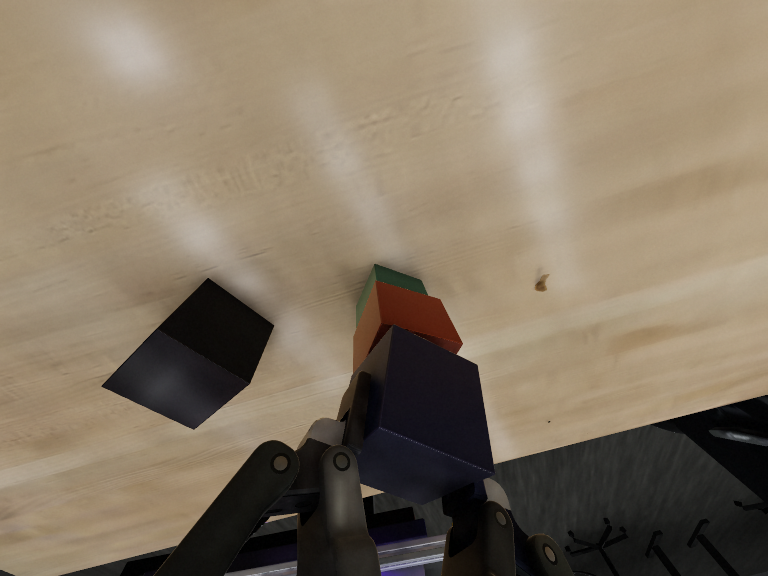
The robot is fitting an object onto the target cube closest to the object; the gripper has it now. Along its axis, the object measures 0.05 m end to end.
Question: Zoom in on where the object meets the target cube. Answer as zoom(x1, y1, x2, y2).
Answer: zoom(270, 240, 570, 540)
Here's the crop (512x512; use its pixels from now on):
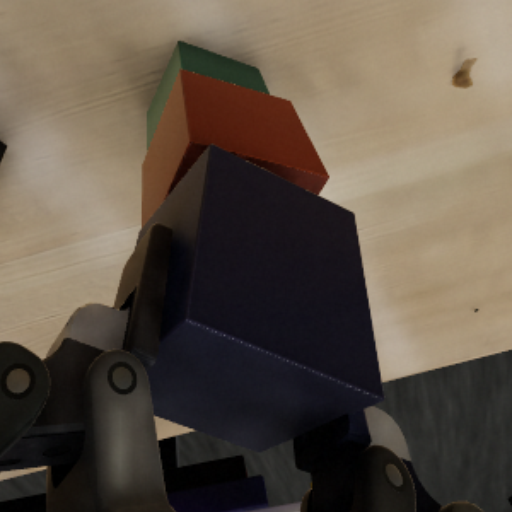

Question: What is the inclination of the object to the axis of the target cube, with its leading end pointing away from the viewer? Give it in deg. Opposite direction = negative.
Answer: -6

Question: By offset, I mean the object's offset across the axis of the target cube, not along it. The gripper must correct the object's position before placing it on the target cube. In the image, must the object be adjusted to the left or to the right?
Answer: To the left

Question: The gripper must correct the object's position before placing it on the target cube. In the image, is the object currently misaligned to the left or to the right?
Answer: To the right

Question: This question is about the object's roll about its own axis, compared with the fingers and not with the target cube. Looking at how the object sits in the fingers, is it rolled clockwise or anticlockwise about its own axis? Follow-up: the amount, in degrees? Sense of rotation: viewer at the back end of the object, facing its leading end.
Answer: Clockwise, 2°

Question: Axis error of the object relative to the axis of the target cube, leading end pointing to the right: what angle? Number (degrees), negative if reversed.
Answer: +14

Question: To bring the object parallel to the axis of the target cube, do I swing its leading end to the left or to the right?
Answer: Left

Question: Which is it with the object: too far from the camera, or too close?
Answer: Too close to the camera, 6.6 mm.

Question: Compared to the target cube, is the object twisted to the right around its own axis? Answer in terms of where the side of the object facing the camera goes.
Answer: Yes
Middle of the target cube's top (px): (233, 217)
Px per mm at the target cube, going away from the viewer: 2.2
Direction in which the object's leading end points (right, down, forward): [0.13, -0.59, 0.79]
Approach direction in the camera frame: [-0.09, -0.47, 0.88]
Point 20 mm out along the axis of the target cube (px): (243, 264)
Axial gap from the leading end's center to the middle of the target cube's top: 9.4 mm
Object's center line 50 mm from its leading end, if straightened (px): (278, 382)
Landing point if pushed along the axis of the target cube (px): (235, 201)
